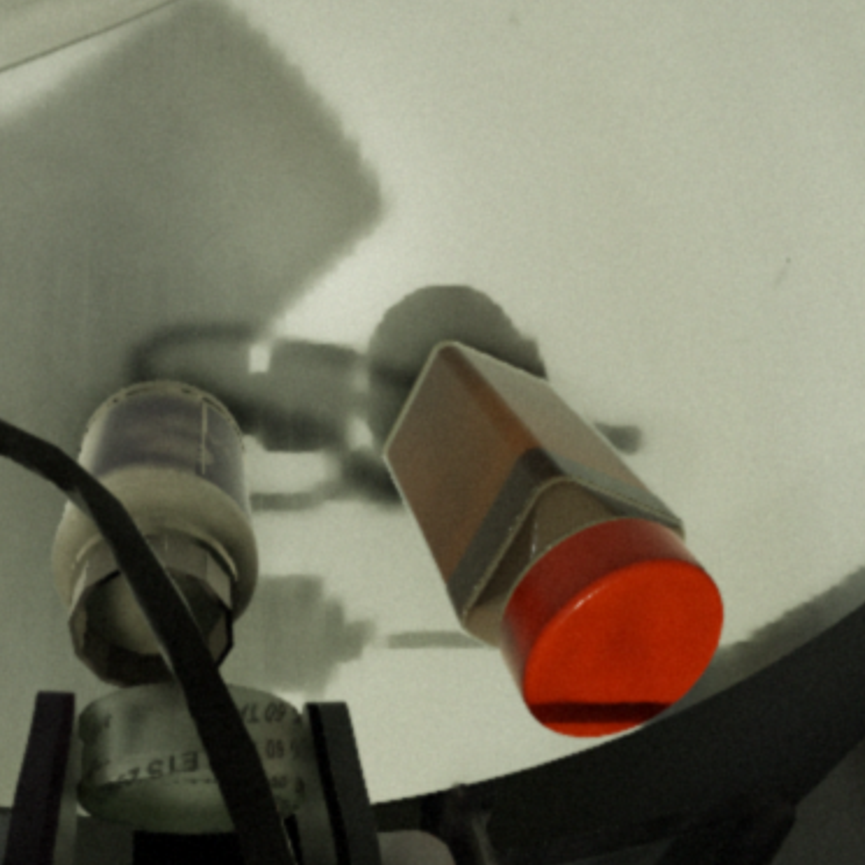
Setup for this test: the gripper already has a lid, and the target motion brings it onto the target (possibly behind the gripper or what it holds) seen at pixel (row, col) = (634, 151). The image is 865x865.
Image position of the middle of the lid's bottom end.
(190, 727)

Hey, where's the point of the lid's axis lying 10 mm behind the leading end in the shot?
(190, 781)

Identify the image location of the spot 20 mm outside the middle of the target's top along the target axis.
(147, 704)

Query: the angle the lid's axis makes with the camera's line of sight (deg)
69

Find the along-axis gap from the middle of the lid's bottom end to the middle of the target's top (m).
0.0253

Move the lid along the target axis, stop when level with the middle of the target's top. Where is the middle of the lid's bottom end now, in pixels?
(189, 636)

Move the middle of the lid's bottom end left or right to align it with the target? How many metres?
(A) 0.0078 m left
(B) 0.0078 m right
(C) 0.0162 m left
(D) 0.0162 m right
A

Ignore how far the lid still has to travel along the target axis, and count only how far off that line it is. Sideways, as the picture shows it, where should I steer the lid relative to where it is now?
Further left

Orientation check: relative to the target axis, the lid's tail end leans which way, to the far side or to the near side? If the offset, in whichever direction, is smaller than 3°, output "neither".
Far side
